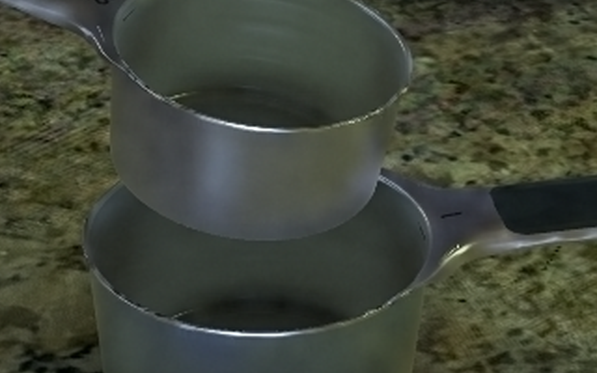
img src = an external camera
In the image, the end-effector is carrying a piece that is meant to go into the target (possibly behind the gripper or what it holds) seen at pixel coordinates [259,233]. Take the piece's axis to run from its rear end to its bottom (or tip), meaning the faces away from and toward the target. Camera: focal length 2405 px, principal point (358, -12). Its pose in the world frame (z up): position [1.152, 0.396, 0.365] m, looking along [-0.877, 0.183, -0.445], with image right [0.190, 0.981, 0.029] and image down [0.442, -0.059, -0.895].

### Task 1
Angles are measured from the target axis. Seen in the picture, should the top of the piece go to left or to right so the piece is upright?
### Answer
left
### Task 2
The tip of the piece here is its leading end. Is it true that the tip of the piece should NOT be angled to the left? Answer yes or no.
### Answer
yes
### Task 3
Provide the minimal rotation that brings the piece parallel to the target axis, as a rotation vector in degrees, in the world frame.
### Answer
[6, -4, 0]
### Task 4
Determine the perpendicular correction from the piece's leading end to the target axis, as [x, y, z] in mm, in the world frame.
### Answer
[5.8, 3.2, 0.0]
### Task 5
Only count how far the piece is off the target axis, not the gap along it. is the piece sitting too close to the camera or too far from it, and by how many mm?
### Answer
too far from the camera, 5.2 mm
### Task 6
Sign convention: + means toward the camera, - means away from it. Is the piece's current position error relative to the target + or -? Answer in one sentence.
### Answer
The error is -.
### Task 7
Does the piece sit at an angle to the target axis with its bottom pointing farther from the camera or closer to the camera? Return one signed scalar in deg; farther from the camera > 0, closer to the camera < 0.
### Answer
3
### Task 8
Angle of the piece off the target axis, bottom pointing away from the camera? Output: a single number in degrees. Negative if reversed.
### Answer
3
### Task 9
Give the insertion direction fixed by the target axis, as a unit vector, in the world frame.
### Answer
[0.00, 0.00, -1.00]
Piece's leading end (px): (243, 164)
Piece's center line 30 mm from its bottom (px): (259, 61)
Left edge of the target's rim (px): (87, 231)
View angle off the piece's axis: 56°
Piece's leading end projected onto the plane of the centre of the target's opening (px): (242, 221)
